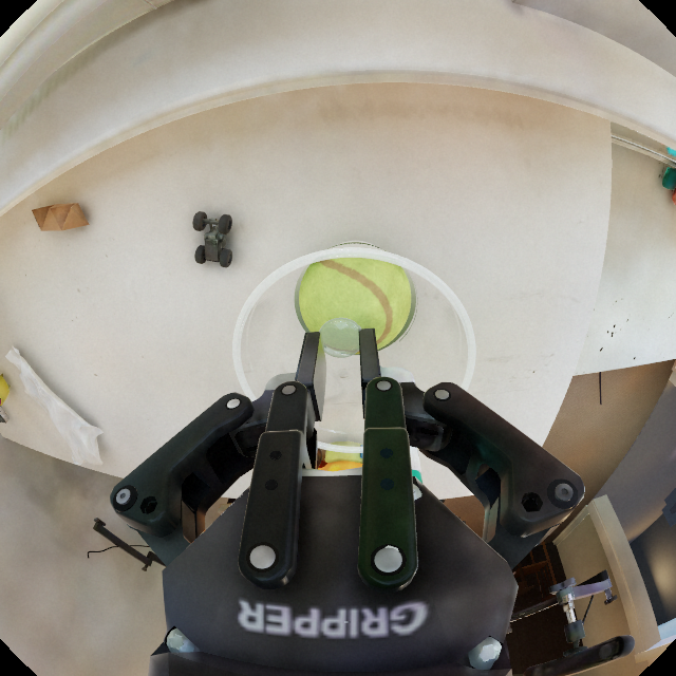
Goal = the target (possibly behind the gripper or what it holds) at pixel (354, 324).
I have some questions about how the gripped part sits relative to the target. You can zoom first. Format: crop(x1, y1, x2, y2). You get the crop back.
crop(300, 260, 410, 370)
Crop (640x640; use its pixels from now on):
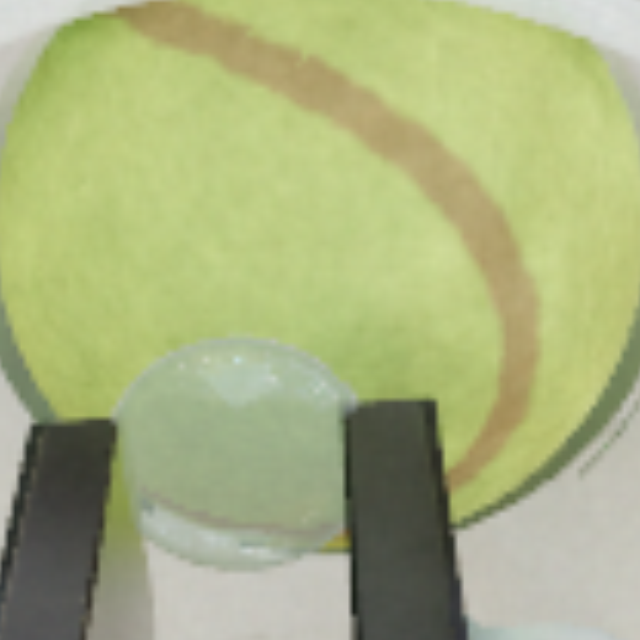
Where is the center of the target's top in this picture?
(318, 374)
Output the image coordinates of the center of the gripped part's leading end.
(239, 435)
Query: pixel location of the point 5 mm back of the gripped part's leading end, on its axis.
(238, 472)
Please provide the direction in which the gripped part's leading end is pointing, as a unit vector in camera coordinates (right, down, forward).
[0.02, -0.57, 0.82]
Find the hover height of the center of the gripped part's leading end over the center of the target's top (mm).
11
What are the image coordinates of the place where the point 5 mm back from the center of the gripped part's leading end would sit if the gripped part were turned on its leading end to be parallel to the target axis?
(236, 468)
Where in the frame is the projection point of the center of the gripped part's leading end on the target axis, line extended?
(317, 438)
